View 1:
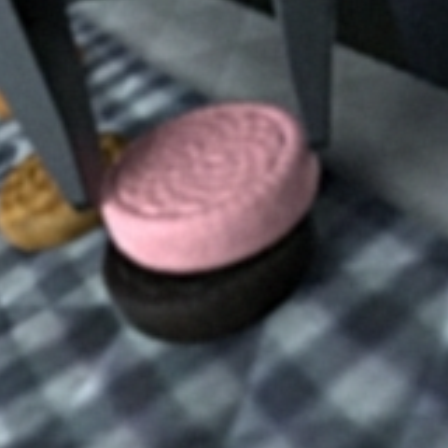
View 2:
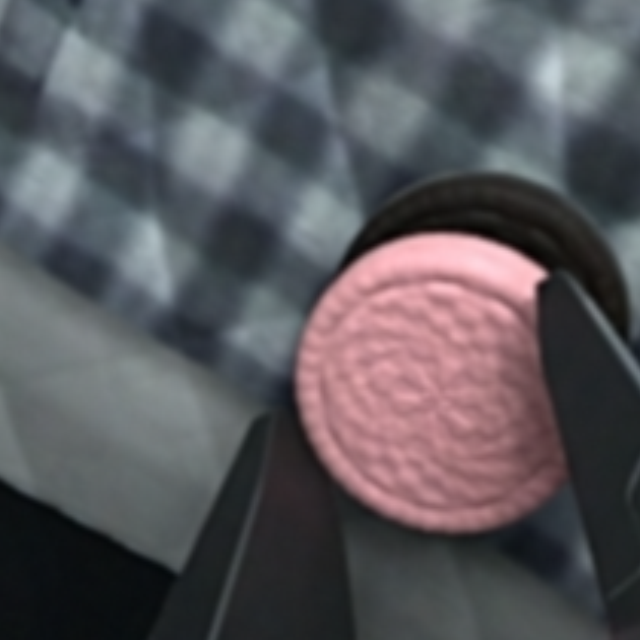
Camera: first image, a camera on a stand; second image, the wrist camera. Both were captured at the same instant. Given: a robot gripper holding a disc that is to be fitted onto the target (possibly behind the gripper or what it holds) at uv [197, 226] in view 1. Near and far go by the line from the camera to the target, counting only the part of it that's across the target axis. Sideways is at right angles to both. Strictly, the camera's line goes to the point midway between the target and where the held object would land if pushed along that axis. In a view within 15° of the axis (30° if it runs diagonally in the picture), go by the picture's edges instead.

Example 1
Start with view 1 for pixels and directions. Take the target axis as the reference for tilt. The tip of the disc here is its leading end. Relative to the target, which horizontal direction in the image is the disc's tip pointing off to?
Left
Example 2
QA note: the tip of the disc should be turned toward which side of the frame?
Right
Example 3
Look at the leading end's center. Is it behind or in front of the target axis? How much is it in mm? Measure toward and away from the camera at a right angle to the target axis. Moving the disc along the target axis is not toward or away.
Behind, 1.7 mm
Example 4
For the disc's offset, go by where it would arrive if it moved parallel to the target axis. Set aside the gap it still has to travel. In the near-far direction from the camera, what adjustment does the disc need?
Move it nearer the camera.
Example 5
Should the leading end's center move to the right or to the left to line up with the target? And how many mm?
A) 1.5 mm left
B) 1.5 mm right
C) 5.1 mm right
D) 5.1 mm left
D
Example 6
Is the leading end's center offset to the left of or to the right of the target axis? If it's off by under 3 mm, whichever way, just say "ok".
Right
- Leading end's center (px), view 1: [215, 200]
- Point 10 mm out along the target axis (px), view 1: [176, 185]
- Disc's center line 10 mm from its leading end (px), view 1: [199, 157]
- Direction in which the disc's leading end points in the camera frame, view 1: [0.34, 0.87, 0.36]
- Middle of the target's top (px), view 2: [473, 334]
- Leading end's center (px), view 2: [453, 372]
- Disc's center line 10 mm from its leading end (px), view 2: [436, 401]
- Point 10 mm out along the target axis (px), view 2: [461, 357]
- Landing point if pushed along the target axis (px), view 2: [455, 367]
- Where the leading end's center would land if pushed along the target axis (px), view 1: [220, 209]
